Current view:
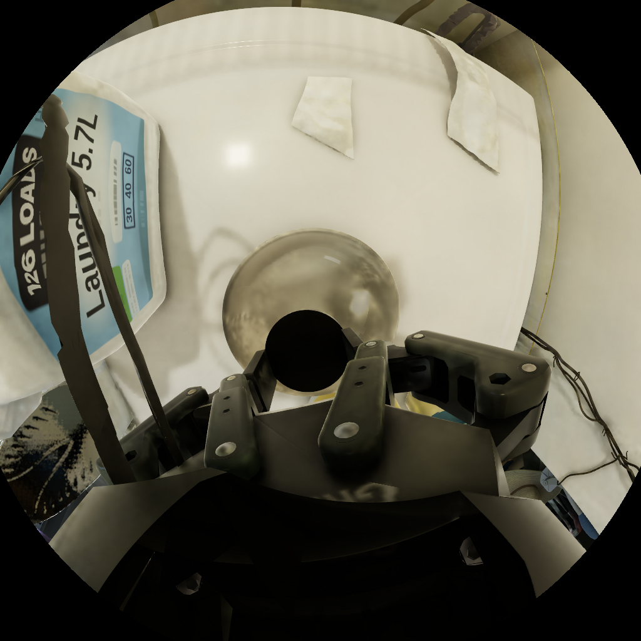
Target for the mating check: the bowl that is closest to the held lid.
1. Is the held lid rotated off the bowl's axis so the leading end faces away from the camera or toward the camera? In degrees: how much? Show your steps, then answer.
Leading end at [308, 347]
10 mm back along its center line: [307, 350]
If it were straight, that would be at [309, 355]
The difference has a component of 4.2 px toward the camera
At about 1.47 px/mm, that's 4.2 / 1.47 = 2.9 mm
Its tail end leans asin(2.9 / 10) = 17° that way, so its leading end points away from the camera
So: 17° away
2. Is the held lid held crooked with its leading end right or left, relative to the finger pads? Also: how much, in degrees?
1° right
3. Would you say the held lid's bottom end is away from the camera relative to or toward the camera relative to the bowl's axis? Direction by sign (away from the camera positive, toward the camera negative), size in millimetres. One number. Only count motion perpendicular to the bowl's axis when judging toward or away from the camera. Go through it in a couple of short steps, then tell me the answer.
Leading end at [308, 347], bowl at [314, 323]
Gap along the axis ≈ 33.9 mm
Pushed straight in, it lands at [303, 326]
Its miss has a component of 0.2 px away from the camera
Scale that way ≈ 1.22 px/mm
Offset = 0.2 / 1.22 = 0.2 mm
So: 0.2
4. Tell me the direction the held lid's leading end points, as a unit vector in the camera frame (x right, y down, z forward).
[-0.01, -0.11, 0.99]
